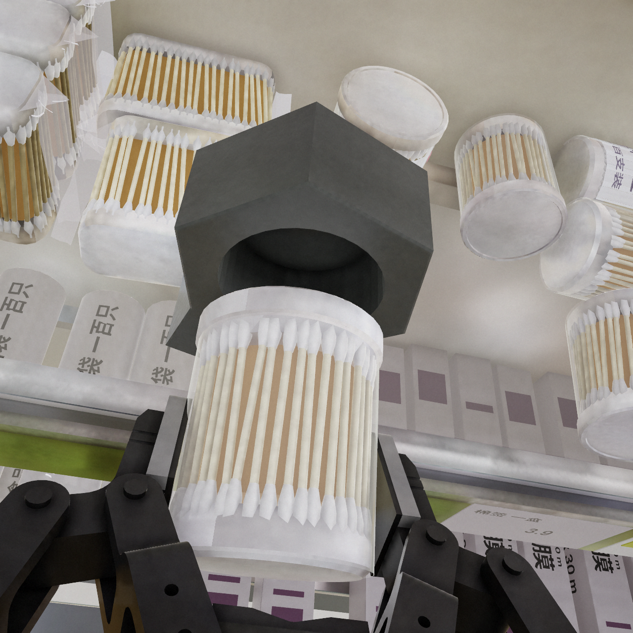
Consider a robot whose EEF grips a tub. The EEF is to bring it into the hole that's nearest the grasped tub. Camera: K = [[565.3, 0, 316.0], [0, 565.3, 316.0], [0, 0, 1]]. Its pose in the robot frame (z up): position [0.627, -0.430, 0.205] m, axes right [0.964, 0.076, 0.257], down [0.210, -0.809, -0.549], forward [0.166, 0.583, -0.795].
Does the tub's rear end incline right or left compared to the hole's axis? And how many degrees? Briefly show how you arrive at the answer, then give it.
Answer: Leading end at x=291, y=333
50 mm back along its center line: x=274, y=489
If it were straight, that would be at x=275, y=484
The difference has a component of 1.2 px left
At about 3.58 px/mm, that's 1.2 / 3.58 = 0.3 mm
Its rear end leans asin(0.3 / 50) = 0° that way
So: 0 deg
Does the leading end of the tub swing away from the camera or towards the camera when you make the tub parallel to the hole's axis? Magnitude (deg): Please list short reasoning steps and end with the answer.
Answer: If it were straight, the tub would be seen about 56° from end-on
It's seen about 63° from end-on
Its rear end leans 63 - 56 = 7° away from the camera, so its leading end points towards the camera
So: 7 deg away
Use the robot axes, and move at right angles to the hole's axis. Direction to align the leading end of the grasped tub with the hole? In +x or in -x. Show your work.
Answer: Move right ≈ 1.7 mm, along [0.99, 0.01, 0.17]
Move away from the camera ≈ 6.6 mm, along [0.17, 0.00, -0.99]
x: 1.7 × 0.99 + 6.6 × 0.17 = 2.8 mm
So: +x
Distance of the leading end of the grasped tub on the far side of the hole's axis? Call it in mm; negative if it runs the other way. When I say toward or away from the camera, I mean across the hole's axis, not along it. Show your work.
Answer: Leading end at x=291, y=333, hole at x=301, y=287
Gap along the axis ≈ 24.8 mm
Pushed straight in, it lands at x=297, y=275
Its miss has a component of 11.7 px towards the camera
Scale that way ≈ 1.76 px/mm
Offset = 11.7 / 1.76 = 6.6 mm
So: -6.6
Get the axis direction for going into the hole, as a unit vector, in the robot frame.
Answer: [-0.01, 1.00, 0.00]
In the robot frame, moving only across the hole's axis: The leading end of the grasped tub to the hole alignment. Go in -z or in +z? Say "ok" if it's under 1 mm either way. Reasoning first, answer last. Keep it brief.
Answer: Move right ≈ 1.7 mm, along [0.99, 0.01, 0.17]
Move away from the camera ≈ 6.6 mm, along [0.17, 0.00, -0.99]
z: 1.7 × 0.17 + 6.6 × -0.99 = -6.2 mm
So: -z
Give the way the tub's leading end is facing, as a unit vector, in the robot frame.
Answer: [-0.03, 0.99, 0.11]
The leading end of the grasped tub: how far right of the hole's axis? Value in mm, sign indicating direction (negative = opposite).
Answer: -1.7
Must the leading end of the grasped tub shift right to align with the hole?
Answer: Yes
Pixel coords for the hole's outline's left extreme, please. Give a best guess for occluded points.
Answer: x=217, y=278
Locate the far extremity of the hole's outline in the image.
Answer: x=296, y=333
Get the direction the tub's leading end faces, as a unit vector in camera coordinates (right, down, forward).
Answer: [0.08, -0.87, 0.49]
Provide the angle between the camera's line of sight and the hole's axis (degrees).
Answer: 52
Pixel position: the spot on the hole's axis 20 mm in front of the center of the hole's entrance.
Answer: x=296, y=333
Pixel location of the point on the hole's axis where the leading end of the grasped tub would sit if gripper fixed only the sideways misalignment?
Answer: x=295, y=344
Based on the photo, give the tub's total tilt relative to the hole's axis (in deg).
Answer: 6
